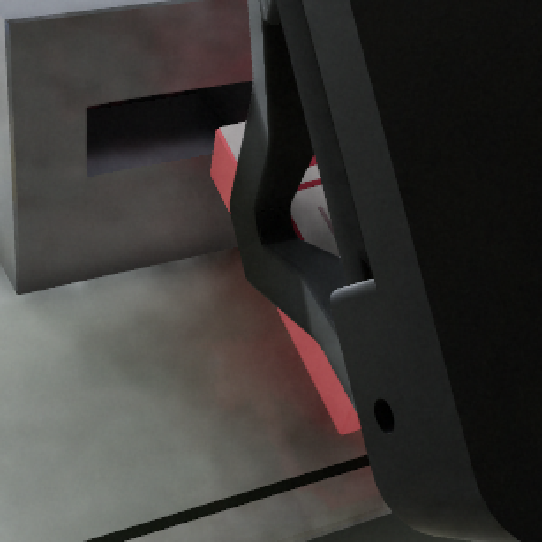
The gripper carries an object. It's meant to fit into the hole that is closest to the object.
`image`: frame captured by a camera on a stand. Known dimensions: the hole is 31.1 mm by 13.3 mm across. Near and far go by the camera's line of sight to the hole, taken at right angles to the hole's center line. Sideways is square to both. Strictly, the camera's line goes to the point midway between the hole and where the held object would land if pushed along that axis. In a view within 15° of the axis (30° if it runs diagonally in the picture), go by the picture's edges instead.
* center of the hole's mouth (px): [172, 127]
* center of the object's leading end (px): [291, 131]
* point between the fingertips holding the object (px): [333, 223]
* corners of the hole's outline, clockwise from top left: [85, 105], [255, 79], [250, 147], [86, 176]
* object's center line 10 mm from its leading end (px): [315, 173]
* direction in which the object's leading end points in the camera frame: [-0.37, -0.76, 0.54]
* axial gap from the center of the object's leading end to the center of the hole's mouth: 5.2 mm
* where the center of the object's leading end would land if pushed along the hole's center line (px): [277, 118]
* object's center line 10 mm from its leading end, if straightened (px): [320, 157]
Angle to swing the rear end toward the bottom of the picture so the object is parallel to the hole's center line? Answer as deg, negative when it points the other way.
-14
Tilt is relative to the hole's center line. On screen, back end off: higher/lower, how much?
Lower, 14°
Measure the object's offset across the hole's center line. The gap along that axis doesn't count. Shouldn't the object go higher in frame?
No
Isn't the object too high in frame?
Yes
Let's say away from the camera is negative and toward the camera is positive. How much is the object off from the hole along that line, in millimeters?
-15.3 mm
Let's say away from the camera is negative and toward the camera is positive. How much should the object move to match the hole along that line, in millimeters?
+15.3 mm
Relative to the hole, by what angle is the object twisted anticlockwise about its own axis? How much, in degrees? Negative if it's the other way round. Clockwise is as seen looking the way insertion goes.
7
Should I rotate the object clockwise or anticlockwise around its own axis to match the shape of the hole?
clockwise
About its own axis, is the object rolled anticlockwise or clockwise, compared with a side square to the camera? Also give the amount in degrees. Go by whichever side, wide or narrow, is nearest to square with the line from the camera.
27° clockwise
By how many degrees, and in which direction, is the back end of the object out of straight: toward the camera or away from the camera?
14°, away from the camera
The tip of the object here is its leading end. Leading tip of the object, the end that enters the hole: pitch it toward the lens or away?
Away
